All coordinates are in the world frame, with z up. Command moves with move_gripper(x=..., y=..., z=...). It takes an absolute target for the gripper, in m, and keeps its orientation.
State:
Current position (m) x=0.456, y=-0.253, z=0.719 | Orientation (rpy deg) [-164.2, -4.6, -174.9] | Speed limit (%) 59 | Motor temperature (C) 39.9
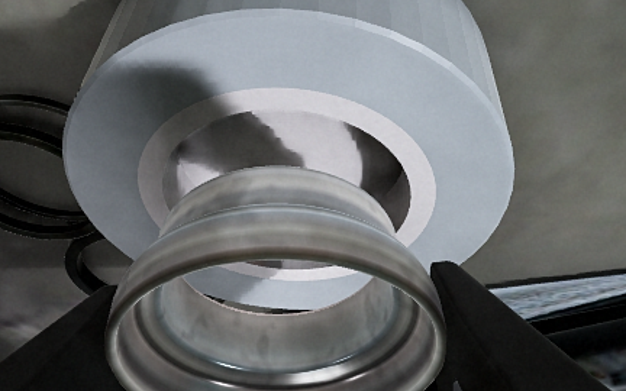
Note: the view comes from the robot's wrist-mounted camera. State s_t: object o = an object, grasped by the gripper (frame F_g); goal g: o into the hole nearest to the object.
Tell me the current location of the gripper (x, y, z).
x=0.456, y=-0.253, z=0.719
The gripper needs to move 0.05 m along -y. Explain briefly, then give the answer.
Now at x=0.456, y=-0.253, z=0.719
Move by x=0.000, y=-0.050, z=0.000
x: 0.456 + 0.000 = 0.456
y: -0.253 - 0.050 = -0.303
z: 0.719 + 0.000 = 0.719
=> move_gripper(x=0.456, y=-0.303, z=0.719)
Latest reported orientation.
[-164.2, -4.6, -174.9]
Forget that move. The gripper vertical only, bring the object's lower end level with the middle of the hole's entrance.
move_gripper(x=0.456, y=-0.253, z=0.705)
